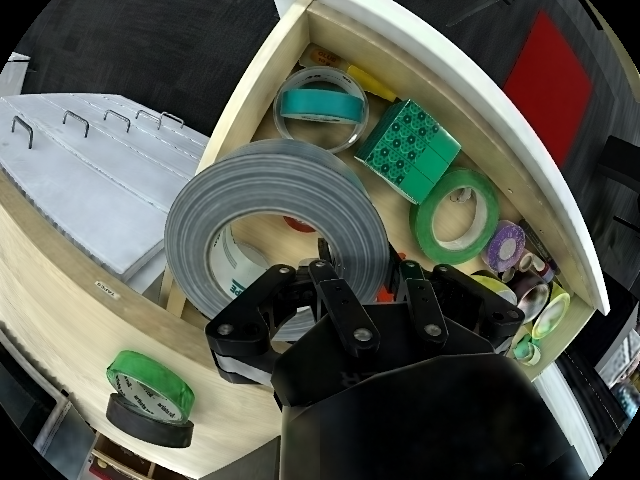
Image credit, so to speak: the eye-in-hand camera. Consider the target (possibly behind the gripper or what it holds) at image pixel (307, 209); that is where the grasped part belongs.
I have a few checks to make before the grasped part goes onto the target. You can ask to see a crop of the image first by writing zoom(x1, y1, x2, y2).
zoom(130, 70, 450, 390)
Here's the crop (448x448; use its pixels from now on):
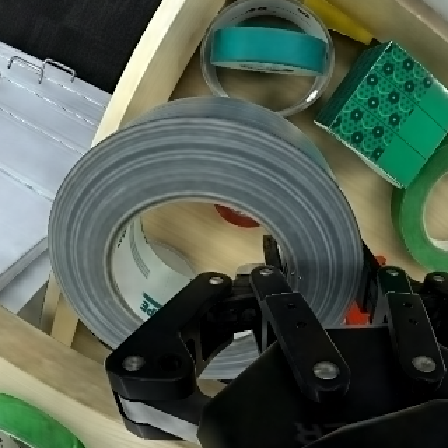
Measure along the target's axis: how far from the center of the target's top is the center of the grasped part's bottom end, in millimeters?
Can't tell exactly at this size: about 58 to 84 mm. A closer look would settle it.
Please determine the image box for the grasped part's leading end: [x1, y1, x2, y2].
[89, 96, 340, 319]
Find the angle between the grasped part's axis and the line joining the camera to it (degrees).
30
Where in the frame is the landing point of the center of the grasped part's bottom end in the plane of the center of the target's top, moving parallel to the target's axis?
[224, 188]
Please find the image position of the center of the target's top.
[248, 195]
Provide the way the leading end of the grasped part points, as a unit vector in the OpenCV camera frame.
[-0.03, -0.52, 0.85]
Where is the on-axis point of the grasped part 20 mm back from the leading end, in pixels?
[205, 247]
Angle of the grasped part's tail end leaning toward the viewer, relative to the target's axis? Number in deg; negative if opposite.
-7
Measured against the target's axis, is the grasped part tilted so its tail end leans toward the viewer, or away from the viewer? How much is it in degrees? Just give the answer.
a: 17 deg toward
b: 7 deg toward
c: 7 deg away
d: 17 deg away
c
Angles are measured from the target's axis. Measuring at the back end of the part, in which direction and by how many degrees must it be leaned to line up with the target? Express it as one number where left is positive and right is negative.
+3°
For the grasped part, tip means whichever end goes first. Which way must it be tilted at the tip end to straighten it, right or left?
right
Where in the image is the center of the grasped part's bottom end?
[210, 226]
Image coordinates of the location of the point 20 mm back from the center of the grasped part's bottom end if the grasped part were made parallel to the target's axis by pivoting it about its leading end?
[204, 242]
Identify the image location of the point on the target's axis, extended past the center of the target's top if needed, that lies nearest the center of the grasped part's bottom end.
[242, 235]
